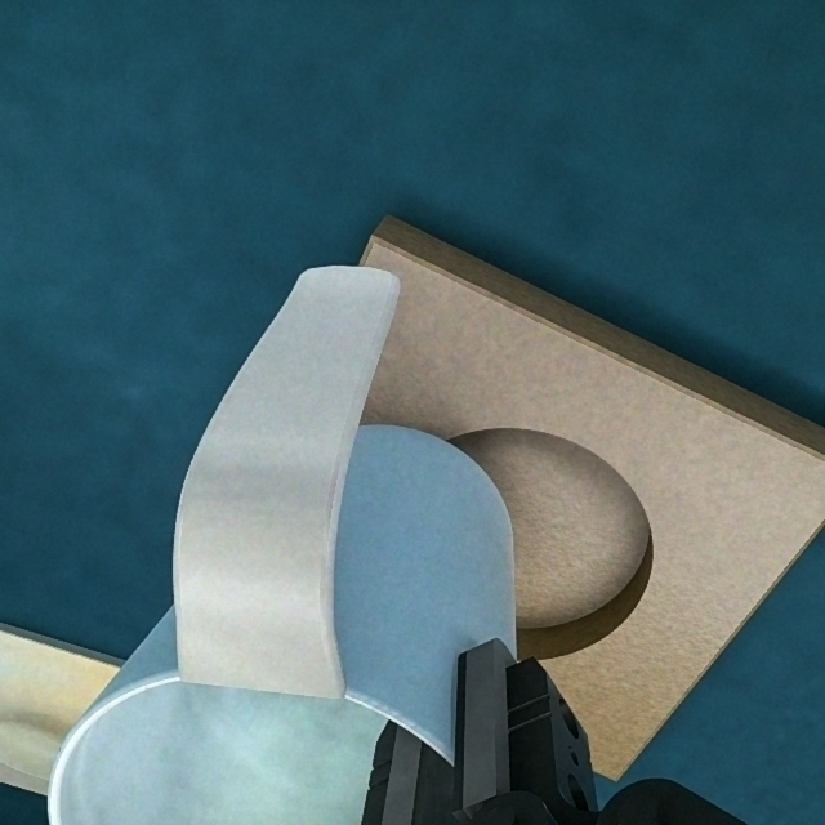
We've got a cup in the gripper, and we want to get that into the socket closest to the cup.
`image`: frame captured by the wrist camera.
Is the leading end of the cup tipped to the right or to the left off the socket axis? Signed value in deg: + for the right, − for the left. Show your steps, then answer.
Leading end at (391, 531)
50 mm back along its center line: (348, 655)
If it were straight, that would be at (348, 658)
The difference has a component of 0.8 px to the left
At about 4.7 px/mm, that's 0.8 / 4.7 = 0.2 mm
Its back end leans asin(0.2 / 50) = 0° that way
Answer: 0
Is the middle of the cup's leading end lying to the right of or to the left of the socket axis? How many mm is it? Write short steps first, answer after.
Leading end at (391, 531), socket at (511, 551)
Gap along the axis ≈ 1.3 mm
Pushed straight in, it lands at (392, 528)
Its miss has a component of 121.8 px to the left
Scale that way ≈ 3.88 px/mm
Offset = 121.8 / 3.88 = 31.4 mm
Answer: Left, 31.4 mm
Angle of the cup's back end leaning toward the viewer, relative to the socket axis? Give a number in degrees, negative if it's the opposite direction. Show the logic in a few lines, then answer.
If it were straight, the cup would be seen about 34° from end-on
It's seen about 33° from end-on
Its back end leans 34 - 33 = 1° toward the viewer, so its leading end points away from the viewer
Answer: 1
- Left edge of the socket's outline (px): (378, 520)
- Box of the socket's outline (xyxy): [377, 427, 653, 660]
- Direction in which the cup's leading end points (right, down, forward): [0.16, -0.41, 0.90]
